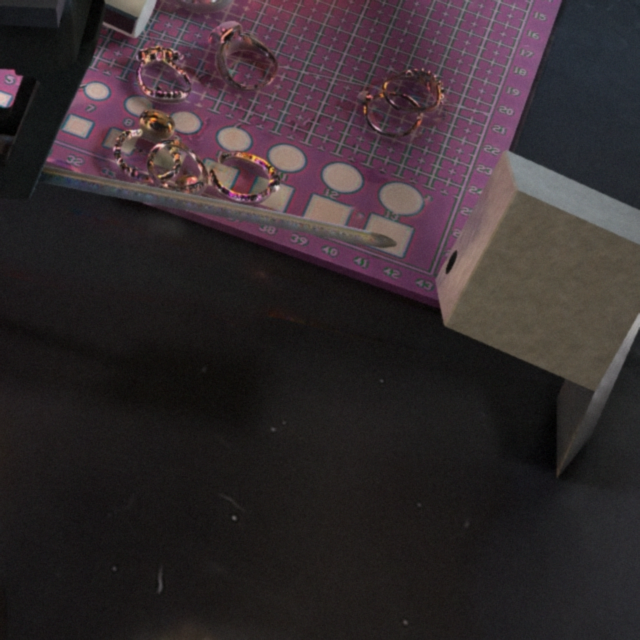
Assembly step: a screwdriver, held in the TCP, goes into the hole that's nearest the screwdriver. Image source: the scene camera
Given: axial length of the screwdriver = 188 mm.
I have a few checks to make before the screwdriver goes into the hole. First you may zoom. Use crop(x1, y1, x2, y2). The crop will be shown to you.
crop(260, 110, 480, 330)
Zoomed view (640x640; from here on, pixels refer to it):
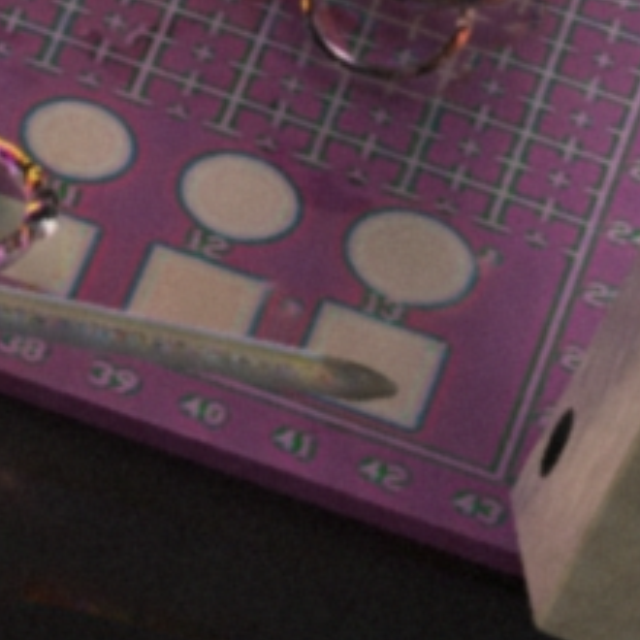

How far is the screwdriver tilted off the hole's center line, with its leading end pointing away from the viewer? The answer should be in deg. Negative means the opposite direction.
-15

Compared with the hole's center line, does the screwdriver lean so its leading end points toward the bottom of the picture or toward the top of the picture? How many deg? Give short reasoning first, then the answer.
Leading end at (398, 391)
30 mm back along its center line: (90, 323)
If it were straight, that would be at (112, 265)
The difference has a component of 62.8 px toward the bottom of the picture
At about 10.58 px/mm, that's 62.8 / 10.58 = 5.9 mm
Its rear end leans asin(5.9 / 30) = 11° that way, so its leading end points toward the top of the picture
Answer: 11 degrees up
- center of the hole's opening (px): (557, 442)
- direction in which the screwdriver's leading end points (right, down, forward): [0.97, 0.22, -0.07]
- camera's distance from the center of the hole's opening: 71.5 cm
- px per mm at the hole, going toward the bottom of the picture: 10.5

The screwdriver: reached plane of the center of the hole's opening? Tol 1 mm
no
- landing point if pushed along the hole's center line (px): (550, 458)
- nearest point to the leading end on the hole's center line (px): (405, 375)
